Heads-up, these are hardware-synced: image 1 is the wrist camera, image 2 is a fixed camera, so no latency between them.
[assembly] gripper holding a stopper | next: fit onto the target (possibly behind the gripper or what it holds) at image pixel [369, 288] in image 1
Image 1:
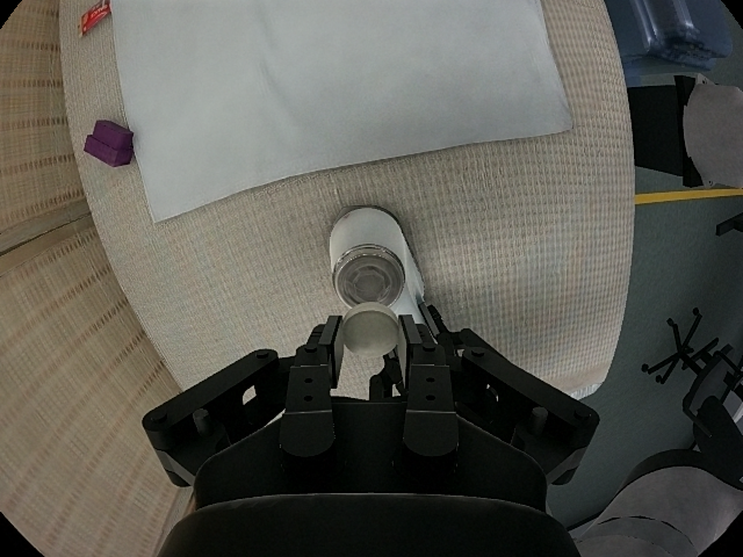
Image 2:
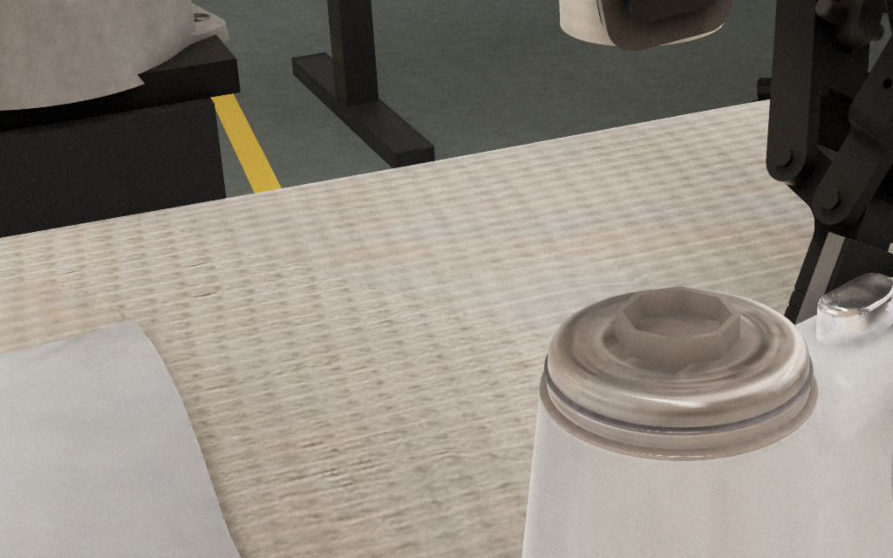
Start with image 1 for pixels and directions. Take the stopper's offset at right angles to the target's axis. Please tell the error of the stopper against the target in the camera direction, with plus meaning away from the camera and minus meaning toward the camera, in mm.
-6.9 mm

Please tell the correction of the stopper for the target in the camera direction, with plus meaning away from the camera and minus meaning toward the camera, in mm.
+6.9 mm

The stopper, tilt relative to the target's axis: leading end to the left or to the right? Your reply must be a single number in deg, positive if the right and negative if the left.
1

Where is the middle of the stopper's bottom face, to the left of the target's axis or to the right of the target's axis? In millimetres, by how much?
0.0 mm

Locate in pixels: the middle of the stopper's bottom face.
[370, 326]

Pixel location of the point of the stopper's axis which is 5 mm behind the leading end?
[370, 332]

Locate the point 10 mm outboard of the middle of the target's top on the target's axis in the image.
[369, 294]

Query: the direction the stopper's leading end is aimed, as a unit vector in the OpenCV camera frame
[-0.01, -0.40, 0.92]

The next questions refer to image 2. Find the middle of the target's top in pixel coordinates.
[677, 312]

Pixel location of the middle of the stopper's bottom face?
[642, 20]

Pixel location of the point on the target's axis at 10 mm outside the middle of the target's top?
[677, 267]

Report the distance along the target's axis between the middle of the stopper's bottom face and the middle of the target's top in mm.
61.3 mm

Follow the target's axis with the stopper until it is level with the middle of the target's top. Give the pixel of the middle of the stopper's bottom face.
[643, 316]

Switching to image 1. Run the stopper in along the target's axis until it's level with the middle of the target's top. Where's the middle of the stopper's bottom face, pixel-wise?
[368, 279]
